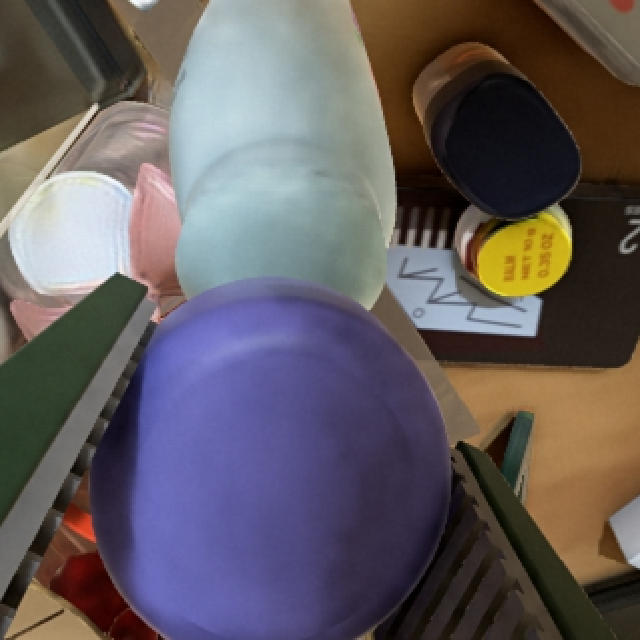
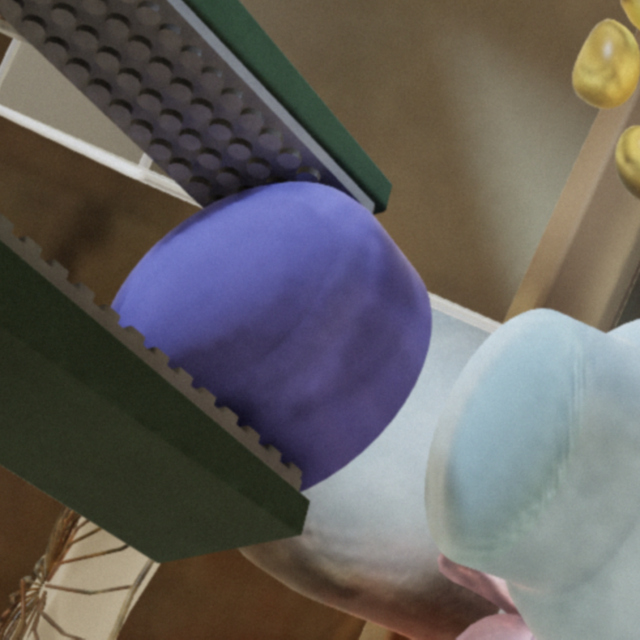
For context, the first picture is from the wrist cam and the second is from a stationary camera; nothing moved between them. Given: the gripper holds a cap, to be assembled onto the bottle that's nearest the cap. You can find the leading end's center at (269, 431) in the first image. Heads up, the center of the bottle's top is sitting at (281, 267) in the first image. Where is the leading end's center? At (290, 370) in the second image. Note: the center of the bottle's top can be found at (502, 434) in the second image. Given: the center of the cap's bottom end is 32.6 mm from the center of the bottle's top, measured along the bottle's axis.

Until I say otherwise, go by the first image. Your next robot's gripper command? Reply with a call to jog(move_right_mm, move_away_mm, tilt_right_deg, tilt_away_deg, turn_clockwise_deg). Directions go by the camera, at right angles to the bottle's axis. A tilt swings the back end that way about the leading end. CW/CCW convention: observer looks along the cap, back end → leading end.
jog(0.8, -3.4, -4, 27, 0)
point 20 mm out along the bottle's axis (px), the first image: (278, 346)
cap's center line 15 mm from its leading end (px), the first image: (275, 487)
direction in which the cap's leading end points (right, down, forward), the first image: [-0.10, 0.00, 0.99]
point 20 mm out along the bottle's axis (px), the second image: (385, 387)
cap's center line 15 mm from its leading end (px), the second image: (230, 303)
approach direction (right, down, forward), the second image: [0.76, 0.38, 0.53]
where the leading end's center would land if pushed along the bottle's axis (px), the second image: (487, 447)
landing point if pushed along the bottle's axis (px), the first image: (276, 282)
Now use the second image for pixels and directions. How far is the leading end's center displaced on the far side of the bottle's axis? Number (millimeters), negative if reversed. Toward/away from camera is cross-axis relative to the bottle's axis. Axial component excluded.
+2.5
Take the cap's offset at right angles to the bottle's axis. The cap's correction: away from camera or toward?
Toward the camera.
